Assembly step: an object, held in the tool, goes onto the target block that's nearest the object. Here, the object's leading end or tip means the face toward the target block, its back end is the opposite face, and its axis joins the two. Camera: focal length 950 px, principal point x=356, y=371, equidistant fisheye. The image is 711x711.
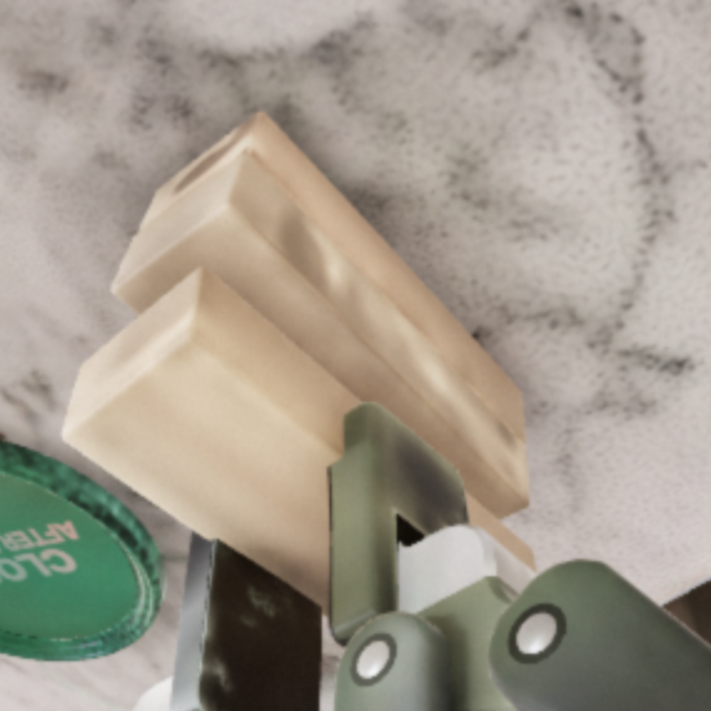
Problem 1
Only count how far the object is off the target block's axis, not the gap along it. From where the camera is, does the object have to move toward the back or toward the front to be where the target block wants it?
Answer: front
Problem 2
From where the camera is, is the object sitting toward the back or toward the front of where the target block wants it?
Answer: back
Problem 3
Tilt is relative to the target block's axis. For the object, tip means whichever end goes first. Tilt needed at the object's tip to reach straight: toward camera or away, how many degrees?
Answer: Toward, 3°
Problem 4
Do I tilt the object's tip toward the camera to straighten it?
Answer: Yes.
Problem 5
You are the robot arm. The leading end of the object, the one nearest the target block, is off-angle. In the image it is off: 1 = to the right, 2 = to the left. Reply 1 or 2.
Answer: 2
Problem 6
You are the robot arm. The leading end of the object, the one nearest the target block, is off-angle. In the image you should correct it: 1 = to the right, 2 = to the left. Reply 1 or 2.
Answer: 1
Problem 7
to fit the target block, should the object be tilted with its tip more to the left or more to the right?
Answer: right
